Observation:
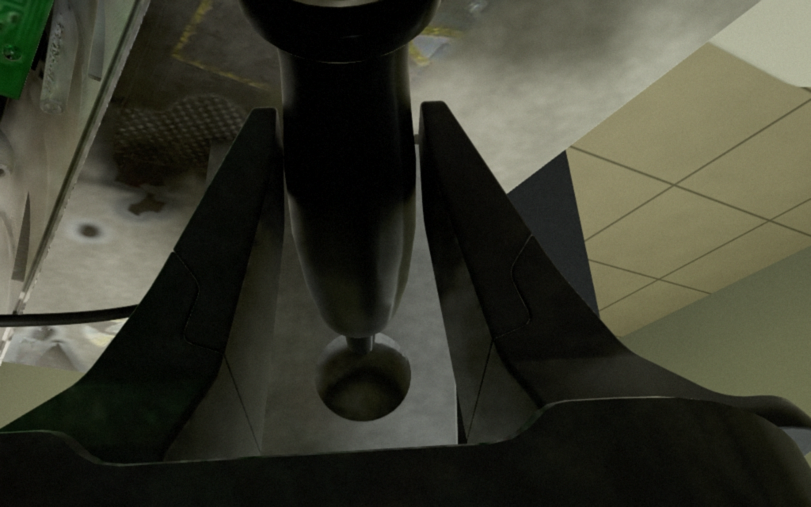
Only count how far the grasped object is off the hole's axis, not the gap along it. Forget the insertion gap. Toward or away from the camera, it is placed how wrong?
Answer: Too far away from the camera
